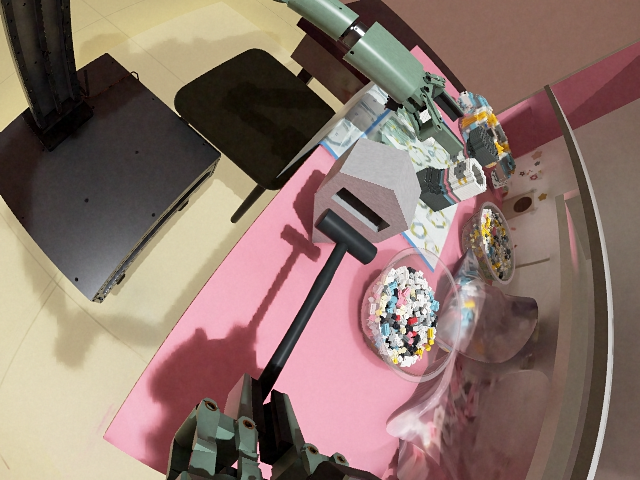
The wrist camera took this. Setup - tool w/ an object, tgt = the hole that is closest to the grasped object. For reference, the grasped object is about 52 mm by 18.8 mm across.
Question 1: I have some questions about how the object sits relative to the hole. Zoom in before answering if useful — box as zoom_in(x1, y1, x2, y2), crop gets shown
zoom_in(170, 100, 530, 460)
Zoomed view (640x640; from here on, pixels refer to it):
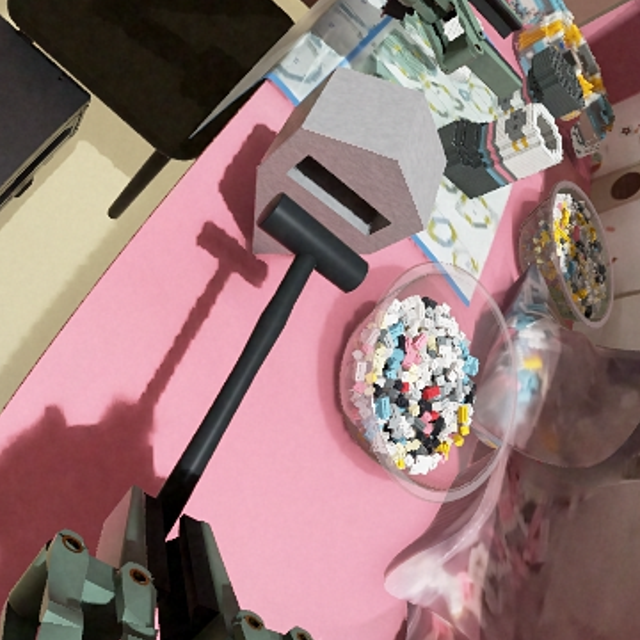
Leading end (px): (323, 228)
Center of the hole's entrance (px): (339, 197)
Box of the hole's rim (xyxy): [285, 154, 393, 236]
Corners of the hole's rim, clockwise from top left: (285, 173), (308, 154), (393, 223), (366, 236)
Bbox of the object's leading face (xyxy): [277, 190, 366, 262]
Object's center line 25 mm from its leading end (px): (298, 272)
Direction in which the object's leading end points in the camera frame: [0.46, -0.78, 0.42]
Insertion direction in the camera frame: [0.42, -0.77, 0.48]
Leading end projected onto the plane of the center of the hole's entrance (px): (346, 178)
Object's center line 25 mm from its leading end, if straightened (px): (301, 272)
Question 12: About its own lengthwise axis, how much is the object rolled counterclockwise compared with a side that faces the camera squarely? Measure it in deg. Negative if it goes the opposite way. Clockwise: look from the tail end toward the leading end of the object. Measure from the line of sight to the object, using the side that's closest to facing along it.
-21
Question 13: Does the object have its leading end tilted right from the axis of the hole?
Yes
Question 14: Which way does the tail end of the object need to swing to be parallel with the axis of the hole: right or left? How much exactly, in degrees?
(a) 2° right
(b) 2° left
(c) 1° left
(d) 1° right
a
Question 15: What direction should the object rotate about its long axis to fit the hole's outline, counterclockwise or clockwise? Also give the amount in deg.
1° counterclockwise
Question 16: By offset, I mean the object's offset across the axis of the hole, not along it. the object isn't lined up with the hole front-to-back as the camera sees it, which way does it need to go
back, away from the camera
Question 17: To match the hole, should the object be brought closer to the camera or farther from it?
Farther
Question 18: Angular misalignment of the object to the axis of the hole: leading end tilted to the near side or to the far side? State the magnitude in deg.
4° to the near side
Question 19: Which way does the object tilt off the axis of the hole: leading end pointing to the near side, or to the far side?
Near side
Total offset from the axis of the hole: 17 mm
